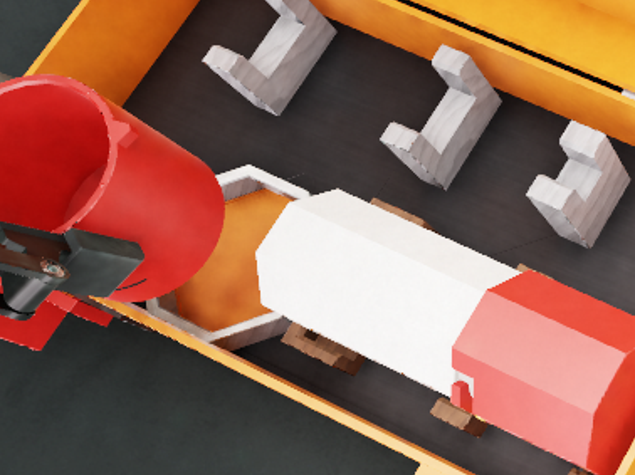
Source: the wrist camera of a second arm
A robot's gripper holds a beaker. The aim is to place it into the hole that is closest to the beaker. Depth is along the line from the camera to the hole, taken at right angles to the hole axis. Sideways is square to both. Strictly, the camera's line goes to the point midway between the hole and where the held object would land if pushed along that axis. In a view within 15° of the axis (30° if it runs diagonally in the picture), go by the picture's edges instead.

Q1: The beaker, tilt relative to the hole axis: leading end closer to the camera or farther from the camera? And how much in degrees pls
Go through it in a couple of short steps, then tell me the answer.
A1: If it were straight, the beaker would be seen about 48° from end-on
It's seen about 47° from end-on
Its rear end leans 48 - 47 = 1° closer to the camera, so its leading end points farther from the camera
Final answer: farther, 1°
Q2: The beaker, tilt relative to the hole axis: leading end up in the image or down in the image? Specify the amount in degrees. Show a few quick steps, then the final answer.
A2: Leading end at (144, 223)
30 mm back along its center line: (61, 180)
If it were straight, that would be at (61, 177)
The difference has a component of 2.9 px down in the image
At about 3.42 px/mm, that's 2.9 / 3.42 = 0.8 mm
Its rear end leans asin(0.8 / 30) = 2° that way, so its leading end points up in the image
Final answer: up, 2°
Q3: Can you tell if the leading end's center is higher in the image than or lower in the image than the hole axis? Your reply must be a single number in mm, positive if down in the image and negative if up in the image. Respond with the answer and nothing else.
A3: +6.0
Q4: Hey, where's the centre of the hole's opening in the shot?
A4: (227, 251)
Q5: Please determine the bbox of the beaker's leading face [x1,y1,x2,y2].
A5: [63, 147, 225, 302]
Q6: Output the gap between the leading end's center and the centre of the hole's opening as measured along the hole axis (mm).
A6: 30.9 mm
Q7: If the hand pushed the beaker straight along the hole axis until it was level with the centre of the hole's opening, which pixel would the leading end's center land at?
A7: (213, 262)
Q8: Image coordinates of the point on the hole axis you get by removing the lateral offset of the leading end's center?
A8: (159, 211)
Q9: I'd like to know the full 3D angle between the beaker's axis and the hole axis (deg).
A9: 2°
